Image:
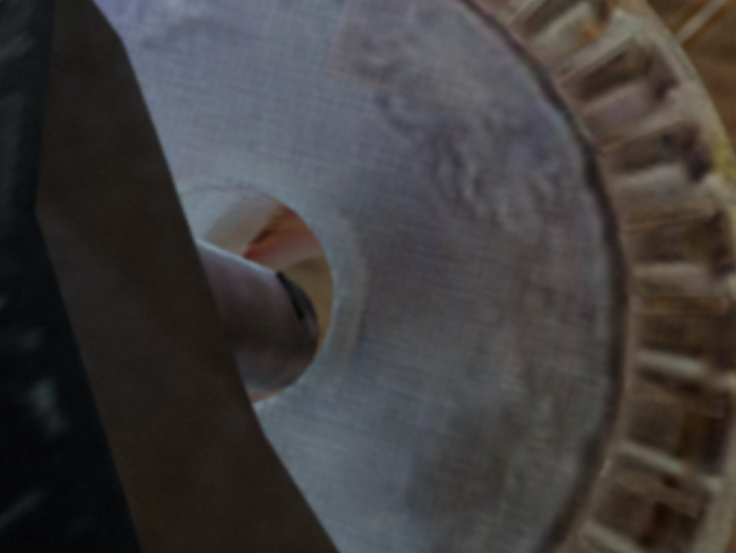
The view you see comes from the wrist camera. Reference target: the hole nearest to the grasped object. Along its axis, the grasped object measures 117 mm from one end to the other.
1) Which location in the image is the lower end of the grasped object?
(259, 330)

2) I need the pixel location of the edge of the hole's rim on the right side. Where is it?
(334, 291)

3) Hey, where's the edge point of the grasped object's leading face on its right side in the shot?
(320, 329)

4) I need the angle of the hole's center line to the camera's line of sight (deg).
13 deg

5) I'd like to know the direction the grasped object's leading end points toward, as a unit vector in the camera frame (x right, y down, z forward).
[0.29, 0.25, 0.92]

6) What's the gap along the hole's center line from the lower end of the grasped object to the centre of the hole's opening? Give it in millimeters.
Can't tell exactly from nearly end-on: probably 4 to 27 mm. A look from the side would settle it.

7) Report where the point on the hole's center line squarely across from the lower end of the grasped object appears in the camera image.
(199, 284)

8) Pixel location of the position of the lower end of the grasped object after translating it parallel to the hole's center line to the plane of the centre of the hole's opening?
(281, 338)

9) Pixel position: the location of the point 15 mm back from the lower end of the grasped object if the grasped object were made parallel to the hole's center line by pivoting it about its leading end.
(233, 322)

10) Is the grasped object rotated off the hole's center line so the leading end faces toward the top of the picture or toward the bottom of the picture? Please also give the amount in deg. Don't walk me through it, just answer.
Up, 1 deg

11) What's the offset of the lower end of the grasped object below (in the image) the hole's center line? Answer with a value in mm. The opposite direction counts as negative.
5.5

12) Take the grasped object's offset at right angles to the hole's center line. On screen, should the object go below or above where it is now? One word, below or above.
above
